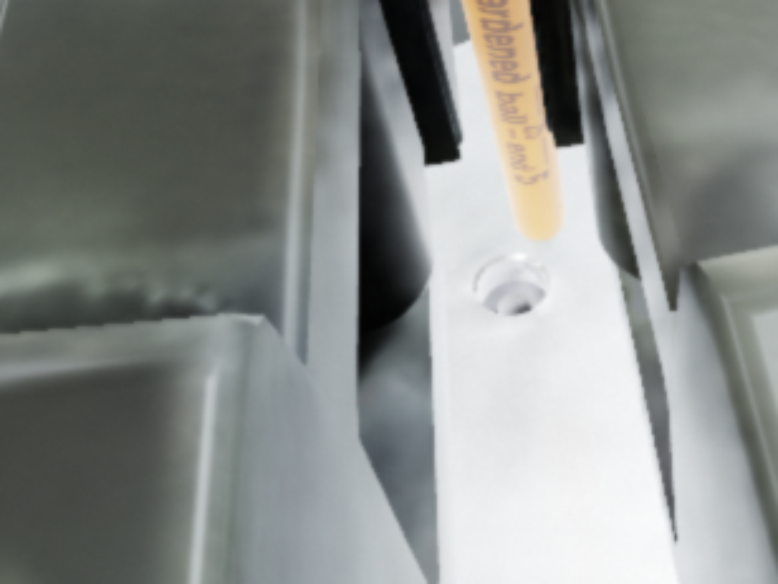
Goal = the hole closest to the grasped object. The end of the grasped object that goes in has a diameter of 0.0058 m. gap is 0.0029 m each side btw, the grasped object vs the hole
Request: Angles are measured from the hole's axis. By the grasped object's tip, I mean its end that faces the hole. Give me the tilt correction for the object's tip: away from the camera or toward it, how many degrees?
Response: Toward the camera, 21°

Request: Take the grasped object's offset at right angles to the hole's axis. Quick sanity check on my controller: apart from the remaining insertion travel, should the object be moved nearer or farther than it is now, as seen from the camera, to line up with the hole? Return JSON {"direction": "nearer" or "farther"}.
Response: {"direction": "farther"}

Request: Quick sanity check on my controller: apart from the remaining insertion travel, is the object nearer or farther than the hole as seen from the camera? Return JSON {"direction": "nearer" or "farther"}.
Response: {"direction": "nearer"}

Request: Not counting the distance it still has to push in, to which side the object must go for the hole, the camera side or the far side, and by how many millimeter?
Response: To the far side, 4.1 mm.

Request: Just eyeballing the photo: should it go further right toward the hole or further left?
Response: It should go further left.

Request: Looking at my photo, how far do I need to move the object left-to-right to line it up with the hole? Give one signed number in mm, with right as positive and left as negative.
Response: -6.4 mm
